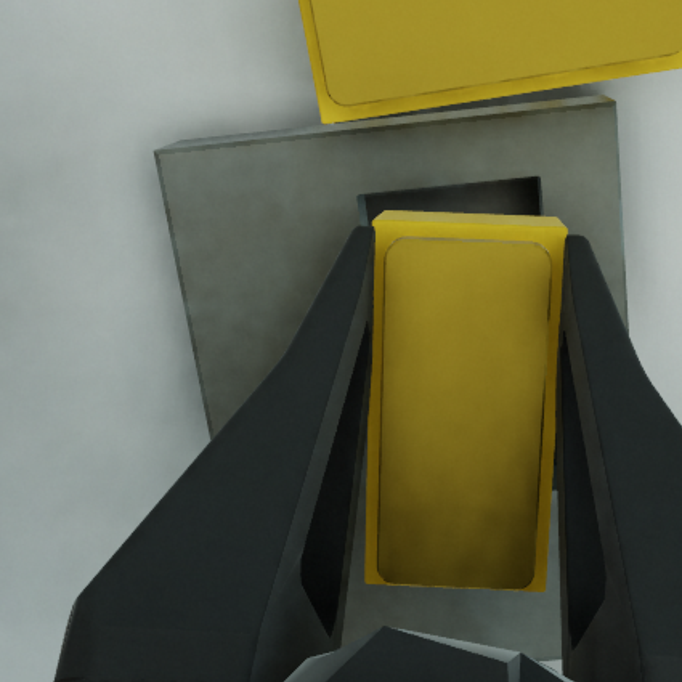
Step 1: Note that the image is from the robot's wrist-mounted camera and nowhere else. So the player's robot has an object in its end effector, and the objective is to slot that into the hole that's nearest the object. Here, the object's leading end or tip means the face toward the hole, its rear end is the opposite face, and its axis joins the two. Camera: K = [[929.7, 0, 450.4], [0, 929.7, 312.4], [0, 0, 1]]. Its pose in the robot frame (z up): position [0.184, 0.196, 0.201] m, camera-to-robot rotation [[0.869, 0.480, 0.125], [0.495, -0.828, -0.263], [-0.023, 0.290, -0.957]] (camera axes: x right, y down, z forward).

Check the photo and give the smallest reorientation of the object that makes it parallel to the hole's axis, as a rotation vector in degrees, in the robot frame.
[5, 3, 0]
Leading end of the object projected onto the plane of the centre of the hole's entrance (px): [464, 349]
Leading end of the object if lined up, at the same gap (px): [464, 382]
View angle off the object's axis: 15.2 deg
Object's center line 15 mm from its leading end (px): [462, 406]
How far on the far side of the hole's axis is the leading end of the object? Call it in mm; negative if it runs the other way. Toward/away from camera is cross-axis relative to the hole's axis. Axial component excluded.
0.0
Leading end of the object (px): [463, 383]
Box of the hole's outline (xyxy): [356, 175, 565, 503]
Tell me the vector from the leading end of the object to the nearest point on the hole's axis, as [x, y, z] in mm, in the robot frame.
[0.2, 0.2, 0.0]
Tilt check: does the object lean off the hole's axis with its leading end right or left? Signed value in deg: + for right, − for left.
0.4
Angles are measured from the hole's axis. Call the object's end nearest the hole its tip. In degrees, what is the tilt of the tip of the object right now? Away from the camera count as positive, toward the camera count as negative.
+6.0°
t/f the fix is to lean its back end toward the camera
false
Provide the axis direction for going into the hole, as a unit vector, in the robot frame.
[0.00, 0.00, -1.00]
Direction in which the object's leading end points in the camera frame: [0.03, -0.19, 0.98]
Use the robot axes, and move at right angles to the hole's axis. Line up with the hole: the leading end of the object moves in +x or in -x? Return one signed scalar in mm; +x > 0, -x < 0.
0.2
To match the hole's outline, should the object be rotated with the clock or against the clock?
against
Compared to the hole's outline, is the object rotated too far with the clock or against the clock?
with
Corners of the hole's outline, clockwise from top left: [356, 194], [540, 175], [565, 489], [398, 503]
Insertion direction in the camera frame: [0.02, -0.29, 0.96]
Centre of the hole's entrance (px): [465, 348]
